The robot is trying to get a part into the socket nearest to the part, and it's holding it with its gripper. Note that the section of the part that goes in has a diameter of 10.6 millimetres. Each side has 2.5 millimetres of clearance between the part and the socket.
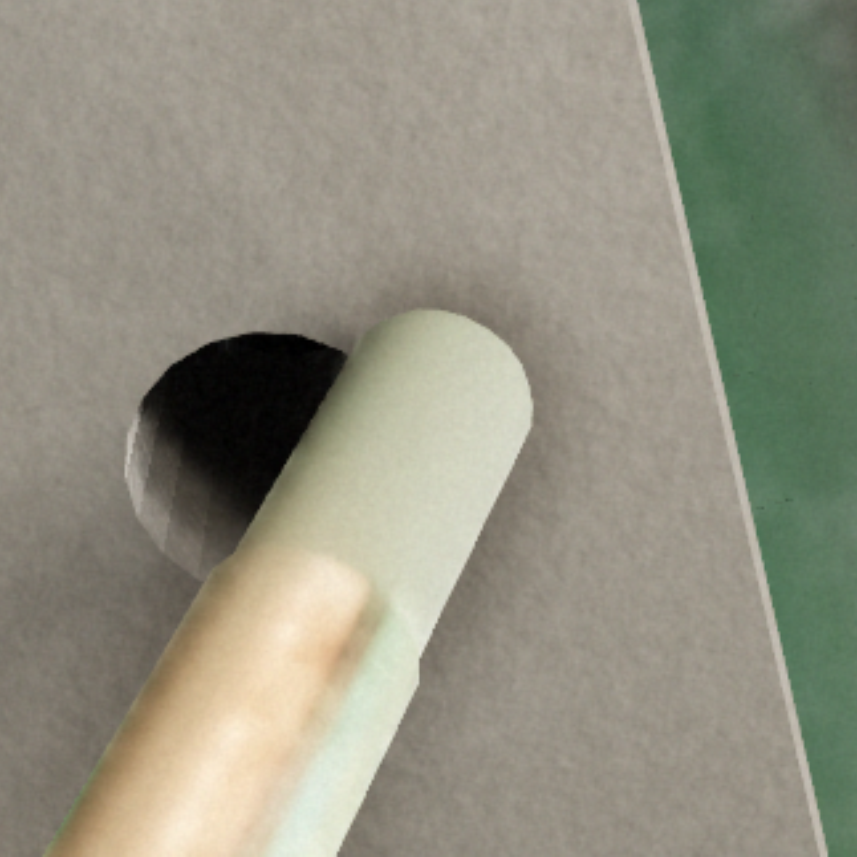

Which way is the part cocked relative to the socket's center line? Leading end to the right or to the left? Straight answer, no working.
Right
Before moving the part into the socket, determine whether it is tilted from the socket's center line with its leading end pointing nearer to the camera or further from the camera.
Nearer
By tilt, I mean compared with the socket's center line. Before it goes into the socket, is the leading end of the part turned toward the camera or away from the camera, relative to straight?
toward
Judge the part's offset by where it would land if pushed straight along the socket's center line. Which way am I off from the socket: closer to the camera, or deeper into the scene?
Closer to the camera.
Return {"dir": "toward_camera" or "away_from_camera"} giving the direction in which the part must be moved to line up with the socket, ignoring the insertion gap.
{"dir": "away_from_camera"}
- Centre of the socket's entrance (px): [268, 467]
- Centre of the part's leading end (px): [450, 372]
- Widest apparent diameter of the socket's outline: 288 px
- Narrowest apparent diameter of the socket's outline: 263 px
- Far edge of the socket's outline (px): [270, 598]
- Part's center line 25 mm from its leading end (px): [249, 747]
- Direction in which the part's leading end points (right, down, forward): [0.41, -0.60, 0.68]
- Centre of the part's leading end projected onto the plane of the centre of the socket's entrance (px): [446, 341]
